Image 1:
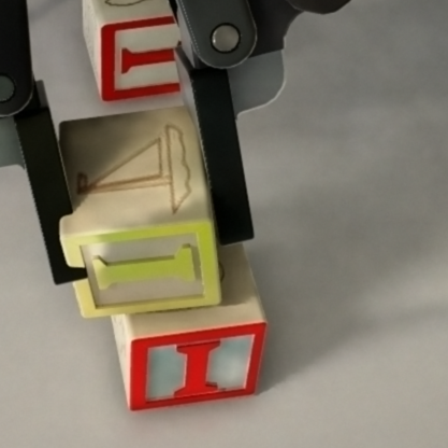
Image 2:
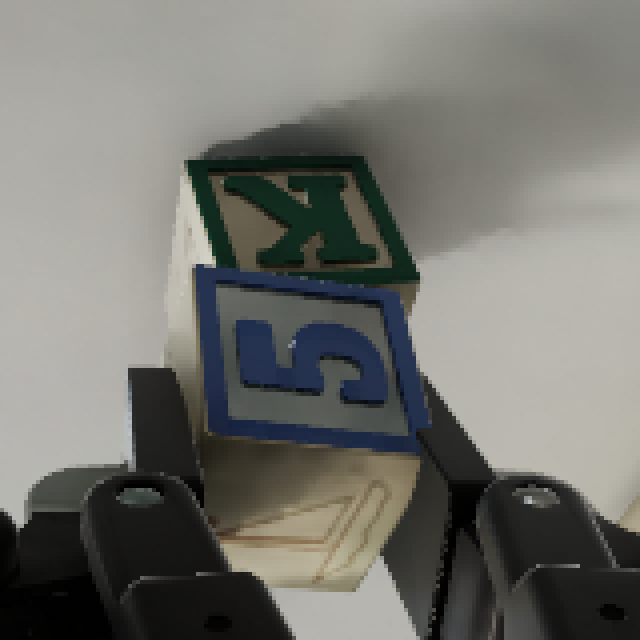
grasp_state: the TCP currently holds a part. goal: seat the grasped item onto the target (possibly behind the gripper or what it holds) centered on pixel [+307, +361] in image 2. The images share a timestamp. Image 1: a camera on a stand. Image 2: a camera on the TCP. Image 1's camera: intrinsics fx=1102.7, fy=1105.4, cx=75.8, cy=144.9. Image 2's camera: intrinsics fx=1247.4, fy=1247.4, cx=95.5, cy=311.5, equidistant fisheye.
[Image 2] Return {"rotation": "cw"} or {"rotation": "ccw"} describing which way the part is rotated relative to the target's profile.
{"rotation": "cw"}

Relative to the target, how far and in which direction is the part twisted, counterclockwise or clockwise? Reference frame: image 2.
It's twisted 7° clockwise.

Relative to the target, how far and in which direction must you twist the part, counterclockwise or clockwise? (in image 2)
Twist it 7° counterclockwise.

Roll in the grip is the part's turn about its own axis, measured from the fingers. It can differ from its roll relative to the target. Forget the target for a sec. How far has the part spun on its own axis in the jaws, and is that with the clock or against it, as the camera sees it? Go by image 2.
8 degrees with the clock

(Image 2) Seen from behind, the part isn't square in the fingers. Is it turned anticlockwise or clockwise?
clockwise

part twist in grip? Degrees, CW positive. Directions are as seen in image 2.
+8°

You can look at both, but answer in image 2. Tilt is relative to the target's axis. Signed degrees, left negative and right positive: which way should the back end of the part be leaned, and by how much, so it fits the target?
+7°

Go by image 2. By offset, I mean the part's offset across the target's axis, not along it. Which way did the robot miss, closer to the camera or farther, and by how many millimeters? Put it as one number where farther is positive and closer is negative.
-7 mm

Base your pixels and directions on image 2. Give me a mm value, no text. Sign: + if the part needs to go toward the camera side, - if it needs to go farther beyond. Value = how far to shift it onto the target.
-7

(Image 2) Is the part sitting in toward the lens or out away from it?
in

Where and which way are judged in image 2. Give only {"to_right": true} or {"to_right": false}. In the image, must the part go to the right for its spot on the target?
{"to_right": true}

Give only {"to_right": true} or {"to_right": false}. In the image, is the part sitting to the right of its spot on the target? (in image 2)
{"to_right": false}
